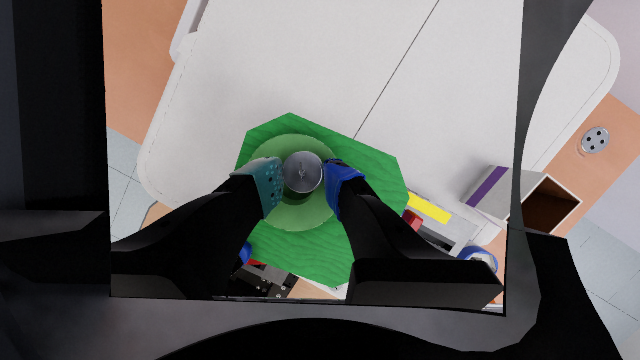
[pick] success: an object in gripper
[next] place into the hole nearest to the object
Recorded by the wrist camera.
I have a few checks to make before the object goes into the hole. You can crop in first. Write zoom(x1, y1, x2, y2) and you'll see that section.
zoom(220, 90, 360, 230)
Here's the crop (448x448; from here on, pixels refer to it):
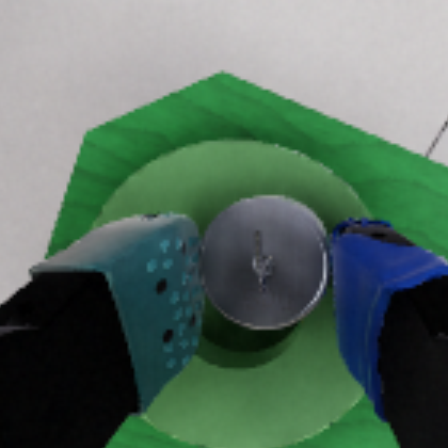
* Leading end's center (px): x=271, y=255
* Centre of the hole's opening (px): x=236, y=304
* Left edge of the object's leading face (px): x=211, y=255
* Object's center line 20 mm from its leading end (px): x=260, y=269
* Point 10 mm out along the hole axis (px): x=228, y=315
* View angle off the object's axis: 9.0°
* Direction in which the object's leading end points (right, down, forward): [0.03, -0.17, 0.98]
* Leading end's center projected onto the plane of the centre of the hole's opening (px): x=272, y=253
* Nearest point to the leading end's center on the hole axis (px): x=234, y=306

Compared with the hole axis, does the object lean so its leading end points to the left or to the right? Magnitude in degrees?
Right, 0.5°

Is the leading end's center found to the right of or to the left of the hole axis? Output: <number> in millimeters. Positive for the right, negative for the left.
7.9

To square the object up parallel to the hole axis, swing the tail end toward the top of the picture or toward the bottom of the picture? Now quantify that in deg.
Down, 1.5°

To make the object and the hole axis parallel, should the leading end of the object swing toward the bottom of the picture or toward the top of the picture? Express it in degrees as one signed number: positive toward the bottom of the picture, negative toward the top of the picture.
-1.5

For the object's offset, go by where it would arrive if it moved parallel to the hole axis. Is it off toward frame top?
Yes

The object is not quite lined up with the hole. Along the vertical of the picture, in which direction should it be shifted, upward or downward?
Downward
